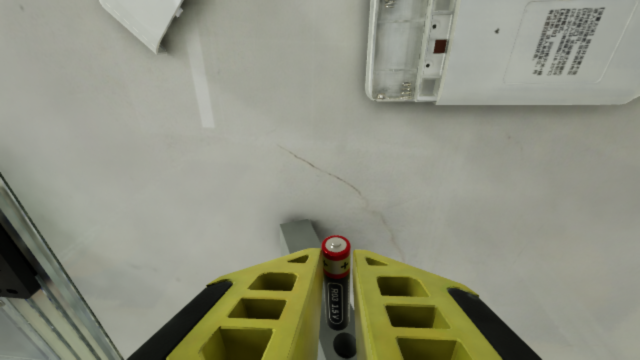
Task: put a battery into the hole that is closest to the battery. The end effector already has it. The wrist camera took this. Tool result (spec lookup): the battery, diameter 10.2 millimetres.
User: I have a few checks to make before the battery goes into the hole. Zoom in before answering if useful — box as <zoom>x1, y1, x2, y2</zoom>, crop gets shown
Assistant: <zoom>260, 210, 410, 360</zoom>
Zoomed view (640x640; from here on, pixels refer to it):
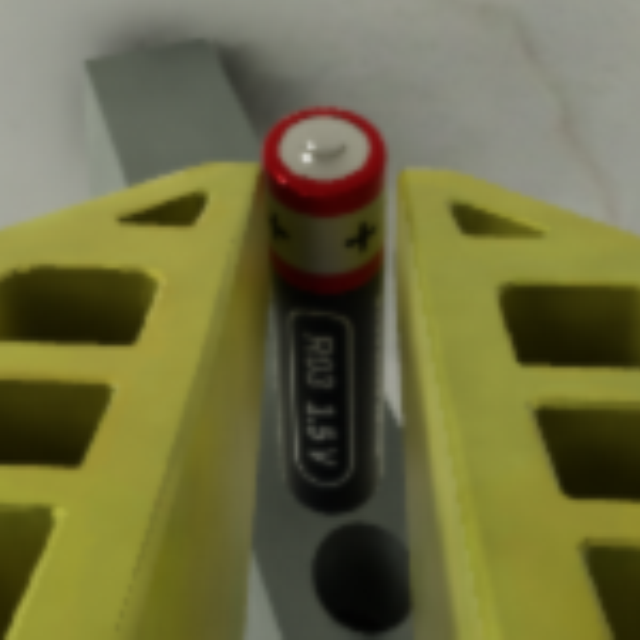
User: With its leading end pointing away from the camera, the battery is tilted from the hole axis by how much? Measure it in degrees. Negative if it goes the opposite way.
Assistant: 1
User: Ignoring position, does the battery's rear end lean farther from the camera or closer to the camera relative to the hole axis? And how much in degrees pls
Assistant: 1° closer
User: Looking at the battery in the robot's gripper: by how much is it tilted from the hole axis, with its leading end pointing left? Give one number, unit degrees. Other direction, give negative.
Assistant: -5
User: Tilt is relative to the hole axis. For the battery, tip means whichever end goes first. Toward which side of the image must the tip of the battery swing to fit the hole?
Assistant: Left
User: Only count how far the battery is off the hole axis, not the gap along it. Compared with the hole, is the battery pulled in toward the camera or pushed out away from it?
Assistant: Pushed out
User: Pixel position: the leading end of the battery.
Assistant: (331, 468)
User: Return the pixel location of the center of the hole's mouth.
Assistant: (365, 576)
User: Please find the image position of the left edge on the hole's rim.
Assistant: (312, 562)
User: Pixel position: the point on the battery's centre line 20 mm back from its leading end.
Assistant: (328, 337)
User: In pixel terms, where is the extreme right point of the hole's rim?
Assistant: (418, 589)
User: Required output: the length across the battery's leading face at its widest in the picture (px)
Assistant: 102
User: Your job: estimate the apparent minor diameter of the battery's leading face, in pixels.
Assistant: 97
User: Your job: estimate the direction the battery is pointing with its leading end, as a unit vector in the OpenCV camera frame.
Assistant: [0.05, 0.87, 0.50]
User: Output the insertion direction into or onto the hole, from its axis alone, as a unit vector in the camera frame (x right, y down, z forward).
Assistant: [-0.04, 0.87, 0.49]
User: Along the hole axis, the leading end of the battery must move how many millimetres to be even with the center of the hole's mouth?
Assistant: 15 mm
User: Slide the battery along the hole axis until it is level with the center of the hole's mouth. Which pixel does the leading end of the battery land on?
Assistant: (320, 554)
